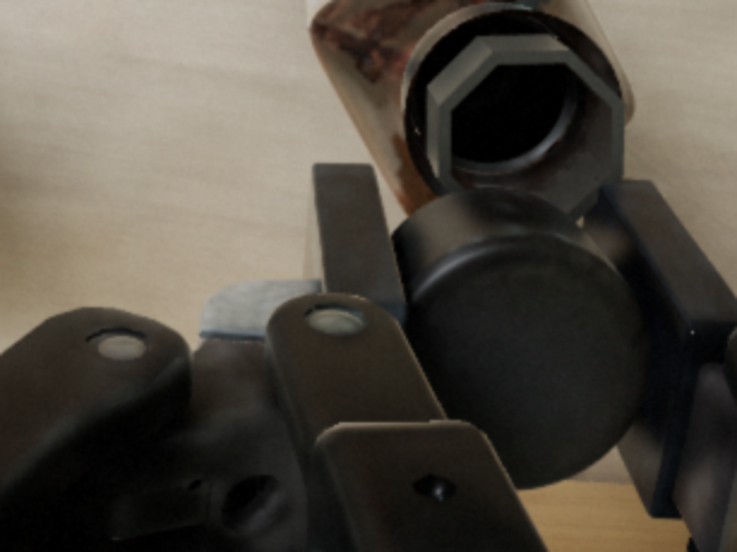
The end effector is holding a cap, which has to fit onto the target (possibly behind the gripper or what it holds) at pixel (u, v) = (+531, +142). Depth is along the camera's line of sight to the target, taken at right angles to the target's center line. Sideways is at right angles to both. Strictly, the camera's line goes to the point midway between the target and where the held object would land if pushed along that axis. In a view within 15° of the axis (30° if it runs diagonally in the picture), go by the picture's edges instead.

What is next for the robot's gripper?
Tilt the cap's tail end 4° to the near side, pivoting on its leading end. Shift the cap 14 mm right and 12 mm to the near side. Then slide it straight on.
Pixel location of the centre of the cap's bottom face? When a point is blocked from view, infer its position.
(484, 302)
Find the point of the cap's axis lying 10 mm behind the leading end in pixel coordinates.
(502, 337)
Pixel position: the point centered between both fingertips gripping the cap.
(467, 245)
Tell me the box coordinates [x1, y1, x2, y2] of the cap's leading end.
[365, 187, 606, 413]
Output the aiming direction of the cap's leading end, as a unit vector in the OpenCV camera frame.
[0.01, -0.25, 0.97]
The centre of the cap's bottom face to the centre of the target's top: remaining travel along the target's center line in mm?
Can't tell exactly when looking along the axis: about 0 to 15 mm. A look from the side would settle it.
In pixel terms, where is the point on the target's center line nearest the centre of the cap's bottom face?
(540, 152)
